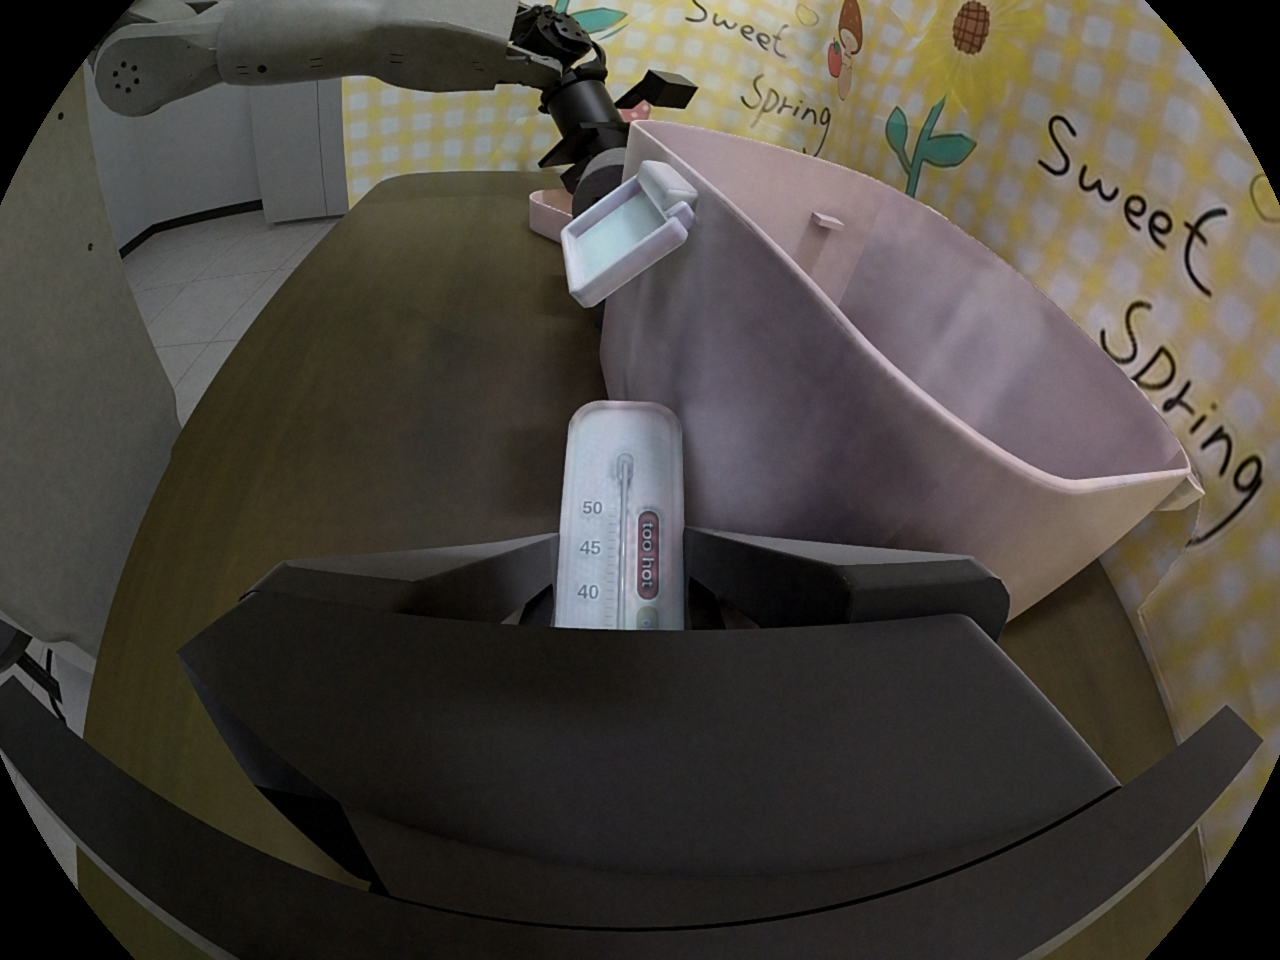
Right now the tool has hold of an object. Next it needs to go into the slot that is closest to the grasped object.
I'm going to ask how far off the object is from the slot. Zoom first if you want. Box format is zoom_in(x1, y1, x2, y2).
zoom_in(330, 40, 1020, 730)
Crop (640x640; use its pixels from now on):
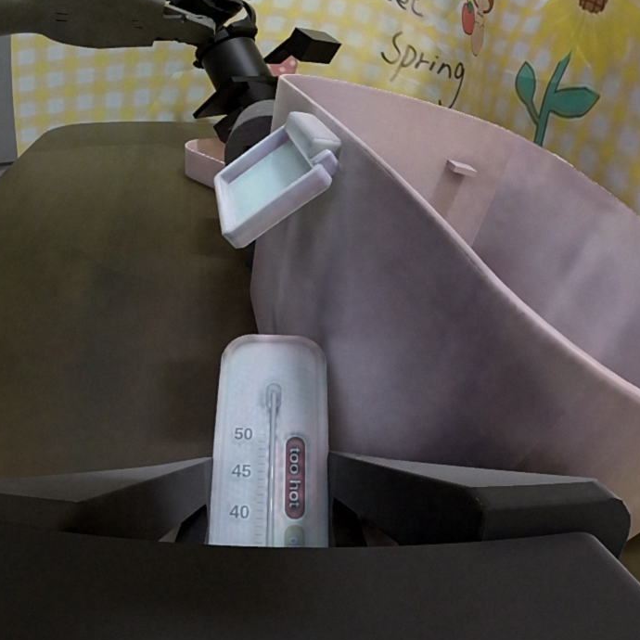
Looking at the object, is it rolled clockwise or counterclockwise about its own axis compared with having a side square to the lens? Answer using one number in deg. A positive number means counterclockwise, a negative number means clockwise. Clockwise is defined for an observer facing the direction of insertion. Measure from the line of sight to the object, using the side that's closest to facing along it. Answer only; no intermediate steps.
0
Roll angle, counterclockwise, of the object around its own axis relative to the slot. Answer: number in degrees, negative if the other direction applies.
7
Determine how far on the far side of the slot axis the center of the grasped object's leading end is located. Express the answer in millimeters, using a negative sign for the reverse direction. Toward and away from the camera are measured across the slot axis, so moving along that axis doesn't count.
8.5
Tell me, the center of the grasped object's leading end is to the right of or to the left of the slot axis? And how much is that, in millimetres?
6.1 mm right
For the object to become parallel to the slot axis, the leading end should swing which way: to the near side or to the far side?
Far side
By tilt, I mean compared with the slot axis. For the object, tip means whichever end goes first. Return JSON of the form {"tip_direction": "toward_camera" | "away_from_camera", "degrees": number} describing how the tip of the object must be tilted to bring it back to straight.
{"tip_direction": "away_from_camera", "degrees": 16}
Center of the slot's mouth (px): (269, 156)
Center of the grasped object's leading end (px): (274, 342)
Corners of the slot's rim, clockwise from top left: (243, 144), (297, 151), (293, 169), (241, 162)
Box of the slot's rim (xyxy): [241, 144, 297, 169]
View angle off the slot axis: 17°
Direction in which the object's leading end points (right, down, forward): [0.01, -0.91, 0.42]
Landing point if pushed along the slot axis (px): (278, 170)
